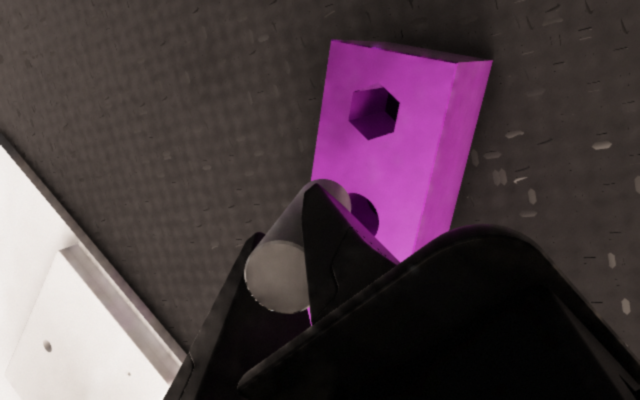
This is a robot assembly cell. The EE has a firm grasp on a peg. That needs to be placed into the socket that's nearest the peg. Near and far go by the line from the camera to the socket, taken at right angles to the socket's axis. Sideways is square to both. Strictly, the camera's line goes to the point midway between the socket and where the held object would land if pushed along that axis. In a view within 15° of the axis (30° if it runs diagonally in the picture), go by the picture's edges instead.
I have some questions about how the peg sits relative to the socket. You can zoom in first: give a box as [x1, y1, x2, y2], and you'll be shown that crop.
[120, 70, 450, 400]
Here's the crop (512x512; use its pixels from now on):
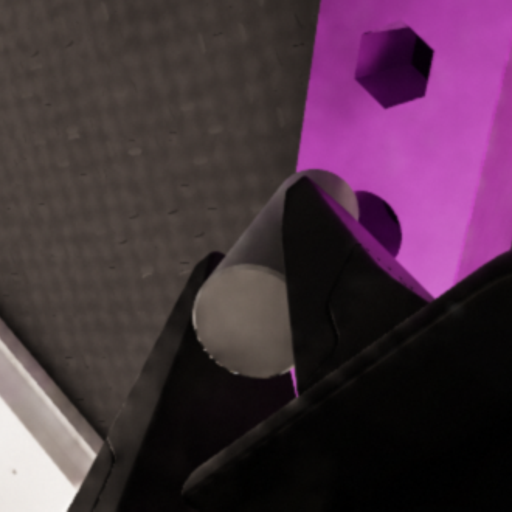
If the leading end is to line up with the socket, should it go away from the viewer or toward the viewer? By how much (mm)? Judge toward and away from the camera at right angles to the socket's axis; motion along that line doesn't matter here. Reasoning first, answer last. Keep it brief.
Leading end at (316, 209), socket at (362, 231)
Gap along the axis ≈ 17.6 mm
Pushed straight in, it lands at (357, 188)
Its miss has a component of 17.7 px toward the viewer
Scale that way ≈ 4.17 px/mm
Offset = 17.7 / 4.17 = 4.2 mm
So: away, 4.2 mm
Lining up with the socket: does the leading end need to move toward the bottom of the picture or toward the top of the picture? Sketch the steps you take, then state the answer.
Leading end at (316, 209), socket at (362, 231)
Gap along the axis ≈ 17.6 mm
Pushed straight in, it lands at (357, 188)
Its miss has a component of 39.9 px toward the top of the picture
Scale that way ≈ 4.83 px/mm
Offset = 39.9 / 4.83 = 8.3 mm
So: down
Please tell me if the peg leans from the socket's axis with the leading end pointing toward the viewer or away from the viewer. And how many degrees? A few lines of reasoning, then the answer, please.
Leading end at (316, 209)
30 mm back along its center line: (282, 269)
If it were straight, that would be at (222, 259)
The difference has a component of 40.2 px toward the viewer
At about 5.1 px/mm, that's 40.2 / 5.1 = 7.9 mm
Its rear end leans asin(7.9 / 30) = 15° that way, so its leading end points away from the viewer
So: away, 15°
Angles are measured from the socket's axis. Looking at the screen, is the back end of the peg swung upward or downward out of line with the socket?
downward
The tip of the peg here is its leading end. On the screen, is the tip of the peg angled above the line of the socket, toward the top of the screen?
Yes
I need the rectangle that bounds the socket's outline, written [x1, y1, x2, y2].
[325, 190, 401, 271]
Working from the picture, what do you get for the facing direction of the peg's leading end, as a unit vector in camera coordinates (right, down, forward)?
[0.18, -0.29, 0.94]
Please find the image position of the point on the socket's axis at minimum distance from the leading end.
(322, 257)
